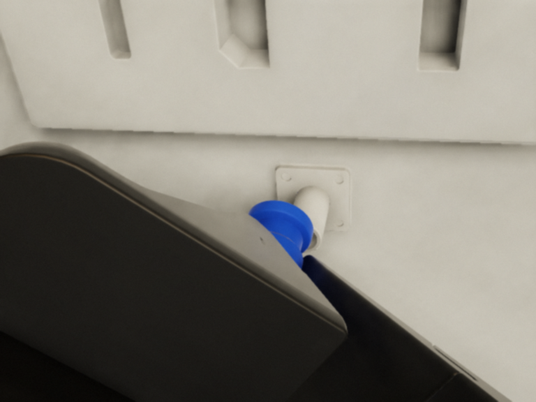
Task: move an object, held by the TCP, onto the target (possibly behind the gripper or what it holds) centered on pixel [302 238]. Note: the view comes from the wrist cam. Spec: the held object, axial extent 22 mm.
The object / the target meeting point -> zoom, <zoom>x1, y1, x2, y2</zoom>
<zoom>230, 140, 370, 280</zoom>
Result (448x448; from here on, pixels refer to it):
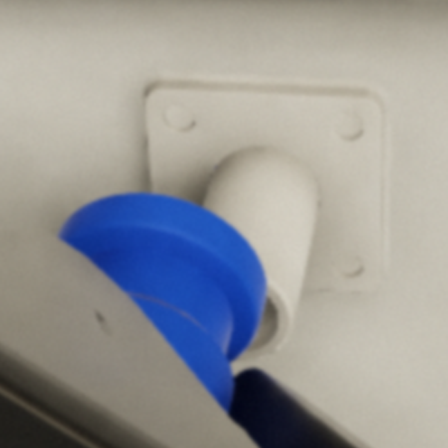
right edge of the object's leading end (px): (265, 300)
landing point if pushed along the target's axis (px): (166, 251)
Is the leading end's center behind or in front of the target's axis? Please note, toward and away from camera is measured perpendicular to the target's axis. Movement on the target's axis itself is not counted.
in front
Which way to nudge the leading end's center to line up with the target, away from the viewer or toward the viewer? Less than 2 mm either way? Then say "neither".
away
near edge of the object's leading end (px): (180, 193)
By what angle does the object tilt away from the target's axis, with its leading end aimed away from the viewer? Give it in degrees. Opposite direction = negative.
-8
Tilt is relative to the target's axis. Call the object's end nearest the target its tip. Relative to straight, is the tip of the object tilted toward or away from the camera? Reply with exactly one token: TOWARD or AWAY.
TOWARD
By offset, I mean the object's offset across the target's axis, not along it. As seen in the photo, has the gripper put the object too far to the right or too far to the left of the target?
It has put it too far to the left.
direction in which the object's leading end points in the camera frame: [0.23, -0.66, 0.71]
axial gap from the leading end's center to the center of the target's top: 2.1 mm
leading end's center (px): (160, 269)
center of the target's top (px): (233, 316)
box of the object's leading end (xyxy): [54, 188, 268, 346]
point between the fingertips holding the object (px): (145, 364)
